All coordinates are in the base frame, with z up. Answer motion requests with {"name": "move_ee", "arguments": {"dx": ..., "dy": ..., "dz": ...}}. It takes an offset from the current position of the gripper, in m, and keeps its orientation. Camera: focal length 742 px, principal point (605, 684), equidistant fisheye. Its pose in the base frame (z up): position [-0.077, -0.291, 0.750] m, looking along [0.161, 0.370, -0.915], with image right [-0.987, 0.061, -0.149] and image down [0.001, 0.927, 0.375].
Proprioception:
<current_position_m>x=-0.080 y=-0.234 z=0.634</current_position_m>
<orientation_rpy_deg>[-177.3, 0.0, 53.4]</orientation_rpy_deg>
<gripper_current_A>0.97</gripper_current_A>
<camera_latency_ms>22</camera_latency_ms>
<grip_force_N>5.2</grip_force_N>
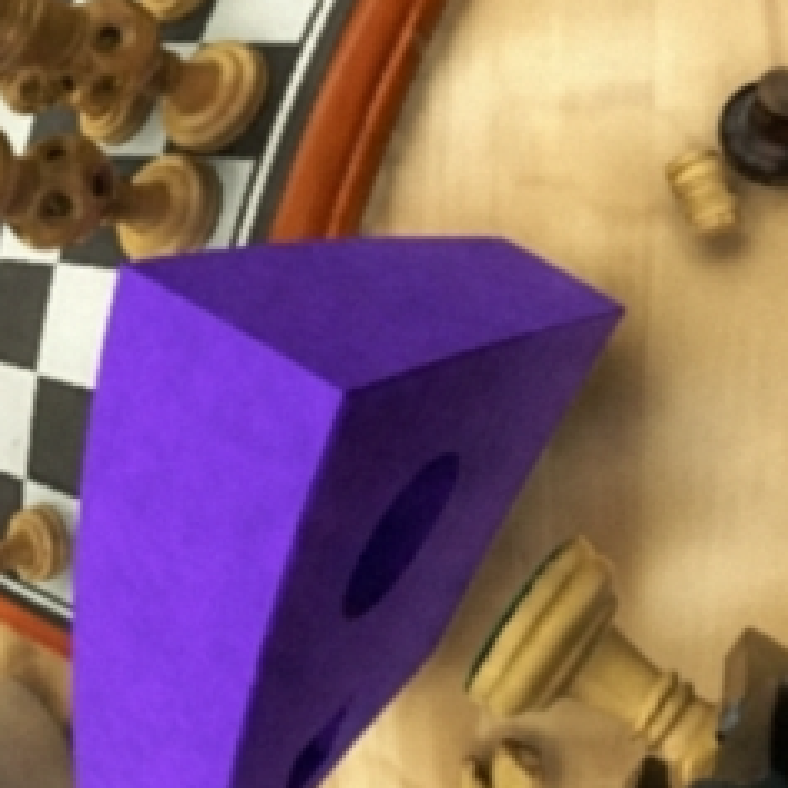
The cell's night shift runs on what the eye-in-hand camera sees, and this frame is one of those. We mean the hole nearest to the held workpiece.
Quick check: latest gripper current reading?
0.97 A
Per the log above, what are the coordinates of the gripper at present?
x=-0.080 y=-0.234 z=0.634
